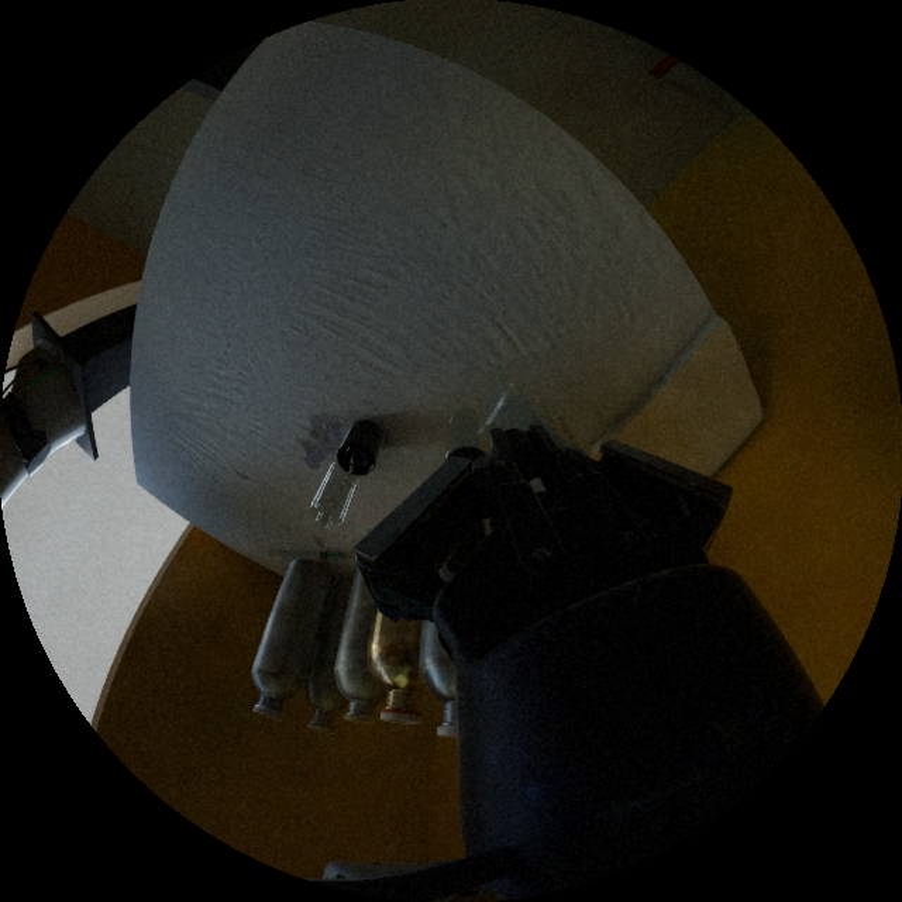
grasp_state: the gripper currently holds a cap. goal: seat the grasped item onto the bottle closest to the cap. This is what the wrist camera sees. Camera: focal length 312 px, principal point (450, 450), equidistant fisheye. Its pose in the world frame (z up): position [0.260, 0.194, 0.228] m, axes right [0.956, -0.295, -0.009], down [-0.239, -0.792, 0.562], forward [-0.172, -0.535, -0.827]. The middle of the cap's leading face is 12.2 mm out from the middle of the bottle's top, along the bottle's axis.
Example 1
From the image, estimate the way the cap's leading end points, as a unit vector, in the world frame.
[-0.04, 0.01, -1.00]
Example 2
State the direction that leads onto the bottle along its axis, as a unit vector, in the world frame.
[0.00, 0.00, -1.00]
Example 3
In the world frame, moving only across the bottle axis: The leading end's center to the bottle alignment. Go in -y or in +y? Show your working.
Move right ≈ -0.1 mm, along [1.00, 0.04, 0.00]
Move away from the camera ≈ -3.5 mm, along [0.04, -1.00, 0.00]
y: -0.1 × 0.04 + -3.5 × -1.0 = 3.5 mm
So: +y
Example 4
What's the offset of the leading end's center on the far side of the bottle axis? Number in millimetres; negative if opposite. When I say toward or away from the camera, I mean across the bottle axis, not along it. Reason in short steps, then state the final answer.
Leading end at (512, 442), bottle at (508, 427)
Gap along the axis ≈ 12.2 mm
Pushed straight on, it lands at (509, 432)
Its miss has a component of 4.7 px away from the camera
Scale that way ≈ 1.37 px/mm
Offset = 4.7 / 1.37 = 3.4 mm
So: 3.4
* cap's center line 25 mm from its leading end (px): (521, 468)
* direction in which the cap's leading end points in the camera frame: [-0.03, -0.56, 0.83]
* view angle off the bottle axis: 31°
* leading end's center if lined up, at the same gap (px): (511, 437)
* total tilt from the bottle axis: 2°
